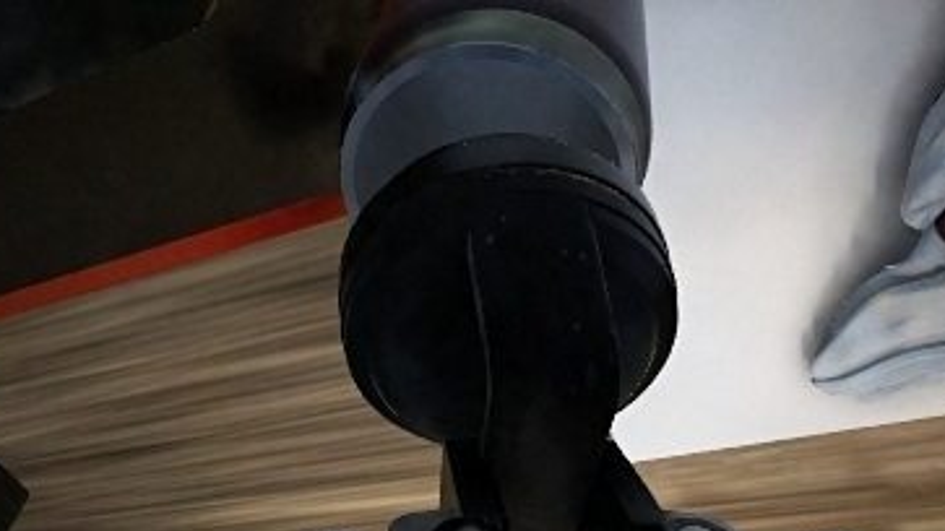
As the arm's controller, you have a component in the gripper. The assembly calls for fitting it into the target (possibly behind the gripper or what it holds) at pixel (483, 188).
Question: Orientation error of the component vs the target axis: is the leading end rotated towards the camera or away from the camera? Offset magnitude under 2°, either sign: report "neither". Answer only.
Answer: neither
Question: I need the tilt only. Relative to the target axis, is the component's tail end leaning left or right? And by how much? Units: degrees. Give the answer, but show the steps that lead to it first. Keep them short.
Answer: Leading end at [495, 256]
50 mm back along its center line: [519, 407]
If it were straight, that would be at [472, 399]
The difference has a component of 47.8 px right
At about 4.82 px/mm, that's 47.8 / 4.82 = 9.9 mm
Its tail end leans asin(9.9 / 50) = 11° that way, so its leading end points left
So: 11° right
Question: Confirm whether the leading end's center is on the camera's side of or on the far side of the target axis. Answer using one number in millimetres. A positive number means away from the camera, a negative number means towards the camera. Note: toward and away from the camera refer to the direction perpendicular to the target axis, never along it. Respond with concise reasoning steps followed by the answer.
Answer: Leading end at [495, 256], target at [483, 188]
Gap along the axis ≈ 20.4 mm
Pushed straight in, it lands at [502, 210]
Its miss has a component of 19.0 px away from the camera
Scale that way ≈ 3.25 px/mm
Offset = 19.0 / 3.25 = 5.8 mm
So: 5.8
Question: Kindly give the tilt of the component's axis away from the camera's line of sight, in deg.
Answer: 40
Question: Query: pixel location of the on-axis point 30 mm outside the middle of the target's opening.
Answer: [470, 256]
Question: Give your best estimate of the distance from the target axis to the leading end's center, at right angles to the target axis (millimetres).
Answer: 8.3
